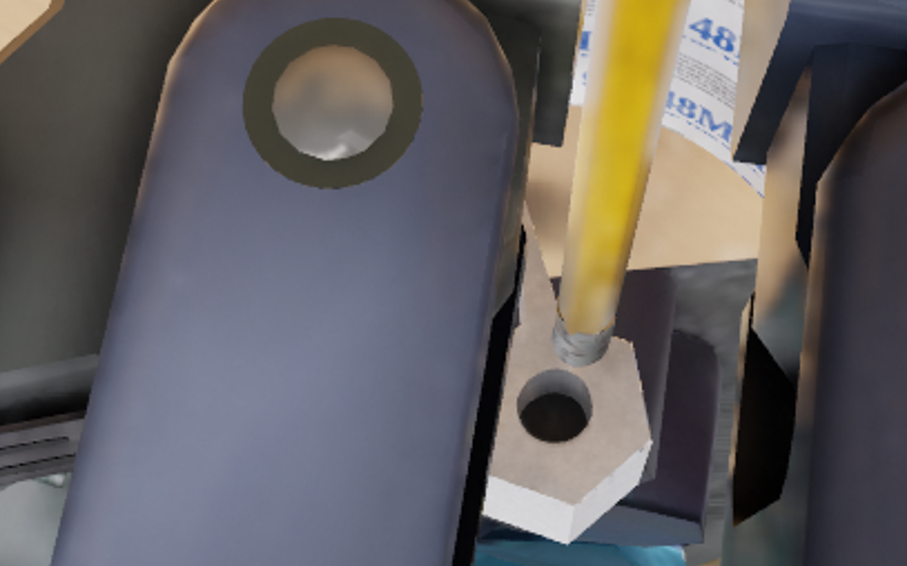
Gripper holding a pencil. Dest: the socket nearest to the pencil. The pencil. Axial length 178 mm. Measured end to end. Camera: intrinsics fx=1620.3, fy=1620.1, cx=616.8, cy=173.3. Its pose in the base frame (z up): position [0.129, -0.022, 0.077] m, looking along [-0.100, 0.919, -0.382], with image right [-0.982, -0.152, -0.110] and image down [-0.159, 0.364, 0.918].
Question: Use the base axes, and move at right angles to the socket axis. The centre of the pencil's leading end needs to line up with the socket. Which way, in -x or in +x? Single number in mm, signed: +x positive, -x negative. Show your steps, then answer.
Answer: Move right ≈ -2.5 mm, along [-0.99, -0.10, -0.11]
Move down in the image ≈ -2.1 mm, along [-0.11, -0.01, 0.99]
x: -2.5 × -0.99 + -2.1 × -0.11 = 2.7 mm
Answer: 2.7
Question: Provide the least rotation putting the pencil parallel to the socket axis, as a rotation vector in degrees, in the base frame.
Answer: [0, 0, 1]
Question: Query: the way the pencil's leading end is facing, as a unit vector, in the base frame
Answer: [-0.08, 1.00, 0.00]
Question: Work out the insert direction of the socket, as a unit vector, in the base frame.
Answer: [-0.10, 1.00, 0.00]
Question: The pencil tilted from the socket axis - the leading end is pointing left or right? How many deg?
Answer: Left, 1°
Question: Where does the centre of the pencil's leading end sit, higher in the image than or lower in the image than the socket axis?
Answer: Lower
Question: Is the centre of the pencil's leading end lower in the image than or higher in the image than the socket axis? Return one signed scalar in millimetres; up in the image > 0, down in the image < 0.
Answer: -2.1
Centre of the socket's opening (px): (555, 406)
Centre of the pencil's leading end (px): (580, 339)
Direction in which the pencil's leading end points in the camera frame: [-0.07, 0.38, 0.92]
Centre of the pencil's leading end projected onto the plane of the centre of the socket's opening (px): (570, 419)
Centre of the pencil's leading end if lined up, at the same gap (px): (562, 323)
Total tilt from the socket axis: 1°
